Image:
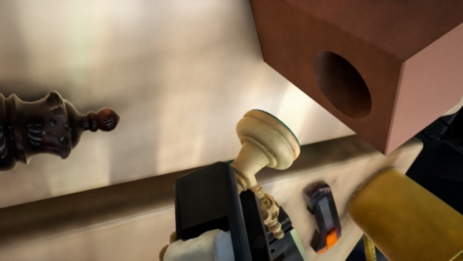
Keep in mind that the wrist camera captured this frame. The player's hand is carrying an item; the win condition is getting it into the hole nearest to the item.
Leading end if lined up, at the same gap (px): (285, 121)
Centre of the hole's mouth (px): (339, 85)

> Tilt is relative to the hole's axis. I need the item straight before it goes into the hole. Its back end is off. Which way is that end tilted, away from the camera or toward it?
Toward the camera.
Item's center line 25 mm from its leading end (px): (236, 175)
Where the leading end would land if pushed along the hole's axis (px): (319, 101)
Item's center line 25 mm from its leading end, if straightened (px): (225, 164)

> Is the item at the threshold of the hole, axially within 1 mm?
No
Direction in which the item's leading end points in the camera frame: [0.64, -0.70, 0.31]
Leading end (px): (273, 131)

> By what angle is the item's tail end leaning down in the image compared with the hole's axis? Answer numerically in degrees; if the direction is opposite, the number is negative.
14.8

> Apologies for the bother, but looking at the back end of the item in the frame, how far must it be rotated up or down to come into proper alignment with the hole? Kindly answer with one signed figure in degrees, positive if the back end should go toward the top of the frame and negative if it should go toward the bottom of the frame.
+14.8°
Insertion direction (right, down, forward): [0.83, -0.54, 0.14]

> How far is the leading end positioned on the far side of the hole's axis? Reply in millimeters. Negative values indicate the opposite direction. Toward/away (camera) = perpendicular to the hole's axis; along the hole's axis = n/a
22.3
